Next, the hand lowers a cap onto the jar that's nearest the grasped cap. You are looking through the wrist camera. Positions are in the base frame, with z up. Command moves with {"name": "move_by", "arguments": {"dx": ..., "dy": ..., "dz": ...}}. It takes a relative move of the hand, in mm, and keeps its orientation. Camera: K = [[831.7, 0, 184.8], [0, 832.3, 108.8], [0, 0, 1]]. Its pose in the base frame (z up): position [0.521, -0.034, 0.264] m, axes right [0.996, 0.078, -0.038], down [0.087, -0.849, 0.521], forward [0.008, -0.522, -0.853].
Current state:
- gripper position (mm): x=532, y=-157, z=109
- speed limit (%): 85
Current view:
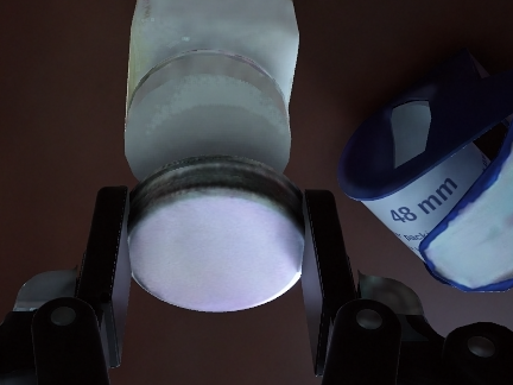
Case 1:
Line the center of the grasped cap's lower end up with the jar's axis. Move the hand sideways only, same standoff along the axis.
{"name": "move_by", "arguments": {"dx": -4, "dy": 18, "dz": 0}}

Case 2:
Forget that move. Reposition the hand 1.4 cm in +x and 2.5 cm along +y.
{"name": "move_by", "arguments": {"dx": 14, "dy": 25, "dz": 0}}
